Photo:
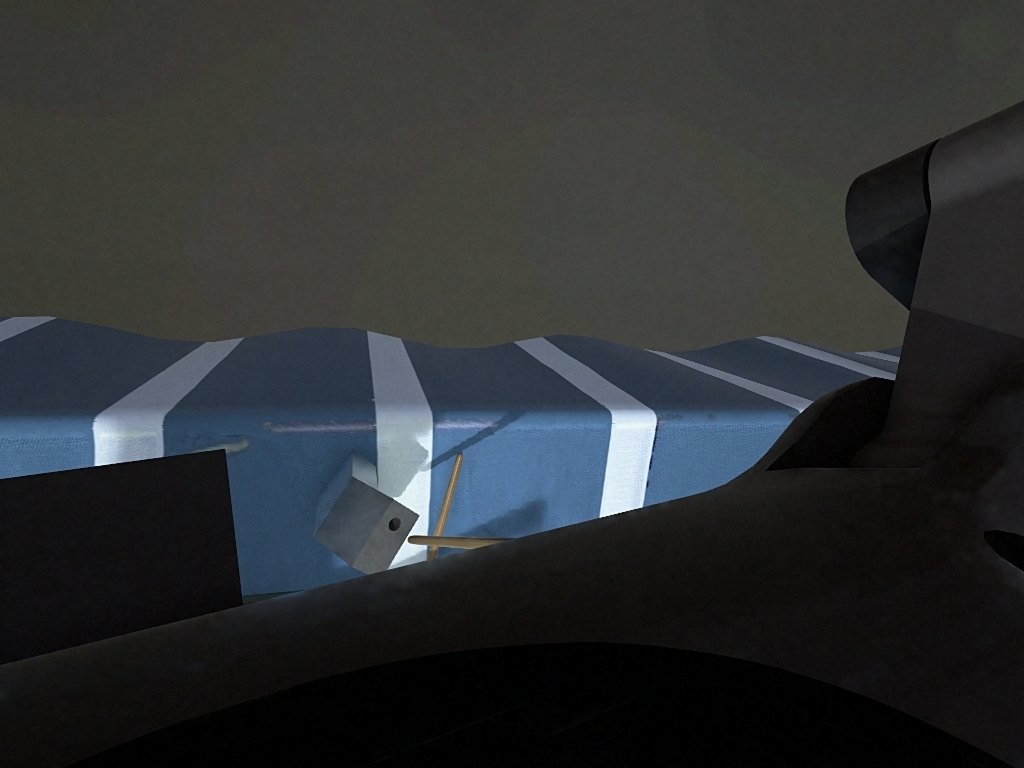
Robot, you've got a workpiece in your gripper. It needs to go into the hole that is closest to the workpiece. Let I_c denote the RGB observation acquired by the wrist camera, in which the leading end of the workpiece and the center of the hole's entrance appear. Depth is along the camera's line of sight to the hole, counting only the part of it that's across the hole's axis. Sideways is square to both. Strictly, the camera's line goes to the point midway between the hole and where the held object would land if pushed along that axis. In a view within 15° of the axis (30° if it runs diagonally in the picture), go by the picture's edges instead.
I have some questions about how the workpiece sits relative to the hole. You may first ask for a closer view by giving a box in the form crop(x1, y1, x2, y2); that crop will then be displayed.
crop(340, 490, 440, 590)
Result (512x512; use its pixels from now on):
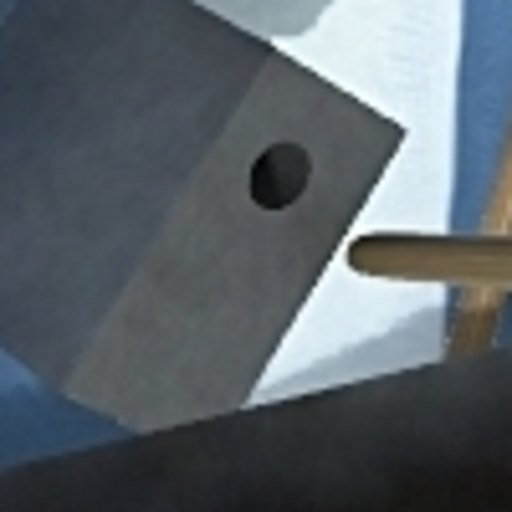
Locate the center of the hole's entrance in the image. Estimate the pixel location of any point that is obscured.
[280, 175]
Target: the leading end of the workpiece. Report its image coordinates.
[355, 253]
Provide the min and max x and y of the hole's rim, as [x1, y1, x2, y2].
[248, 140, 310, 210]
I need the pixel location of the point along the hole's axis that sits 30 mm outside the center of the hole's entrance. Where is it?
[484, 300]
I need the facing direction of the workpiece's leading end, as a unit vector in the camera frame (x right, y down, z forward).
[-0.70, 0.15, 0.70]
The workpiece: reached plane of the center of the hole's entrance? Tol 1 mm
yes
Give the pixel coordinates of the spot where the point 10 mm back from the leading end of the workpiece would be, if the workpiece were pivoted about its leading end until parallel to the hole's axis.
[420, 294]
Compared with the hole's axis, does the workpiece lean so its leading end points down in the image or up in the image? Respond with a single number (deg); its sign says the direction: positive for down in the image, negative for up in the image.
+16
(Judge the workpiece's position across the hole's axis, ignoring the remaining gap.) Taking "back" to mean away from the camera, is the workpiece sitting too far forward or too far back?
too far back
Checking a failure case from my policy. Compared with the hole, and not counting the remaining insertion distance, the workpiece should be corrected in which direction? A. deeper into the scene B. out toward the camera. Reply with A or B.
B
